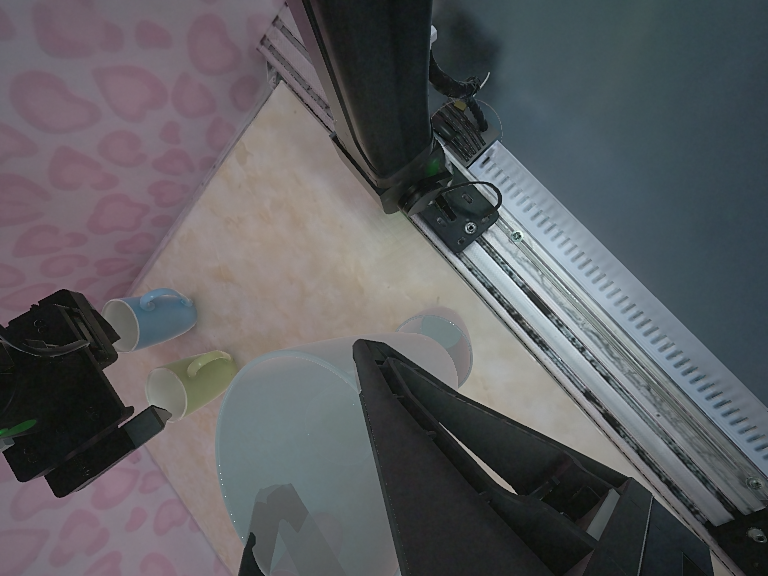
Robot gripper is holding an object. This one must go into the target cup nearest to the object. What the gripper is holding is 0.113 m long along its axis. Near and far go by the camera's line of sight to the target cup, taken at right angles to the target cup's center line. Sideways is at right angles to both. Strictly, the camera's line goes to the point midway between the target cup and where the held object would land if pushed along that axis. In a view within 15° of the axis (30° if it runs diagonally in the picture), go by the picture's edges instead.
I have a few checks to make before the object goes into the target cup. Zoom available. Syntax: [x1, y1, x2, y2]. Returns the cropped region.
[130, 170, 520, 560]
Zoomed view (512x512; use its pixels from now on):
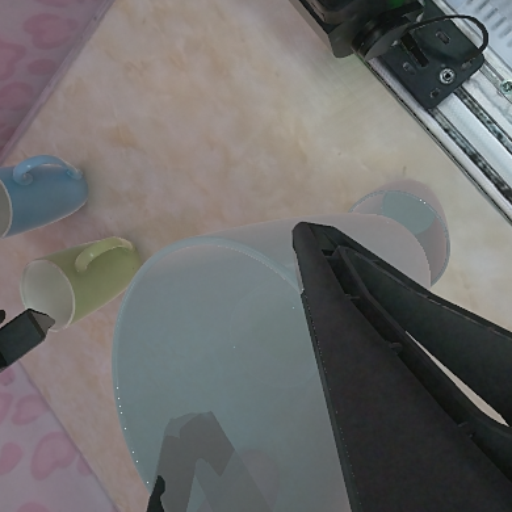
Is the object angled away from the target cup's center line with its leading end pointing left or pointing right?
right
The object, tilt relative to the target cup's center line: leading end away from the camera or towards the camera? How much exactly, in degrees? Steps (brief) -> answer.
Leading end at (374, 270)
50 mm back along its center line: (331, 306)
If it were straight, that would be at (348, 321)
The difference has a component of 3.9 px towards the camera
At about 2.29 px/mm, that's 3.9 / 2.29 = 1.7 mm
Its tail end leans asin(1.7 / 50) = 2° that way, so its leading end points away from the camera
Answer: 2 degrees away
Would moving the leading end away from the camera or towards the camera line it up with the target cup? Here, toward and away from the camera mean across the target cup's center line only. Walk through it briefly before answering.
Leading end at (374, 270), target cup at (392, 244)
Gap along the axis ≈ 80.9 mm
Pushed straight in, it lands at (395, 224)
Its miss has a component of 18.9 px towards the camera
Scale that way ≈ 1.31 px/mm
Offset = 18.9 / 1.31 = 14.4 mm
Answer: away
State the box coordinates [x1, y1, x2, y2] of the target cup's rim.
[342, 194, 446, 294]
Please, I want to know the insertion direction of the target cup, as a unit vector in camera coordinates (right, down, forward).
[0.30, -0.11, 0.95]
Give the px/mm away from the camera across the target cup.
1.3
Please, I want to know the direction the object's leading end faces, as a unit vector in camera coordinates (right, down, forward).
[0.43, 0.00, 0.90]
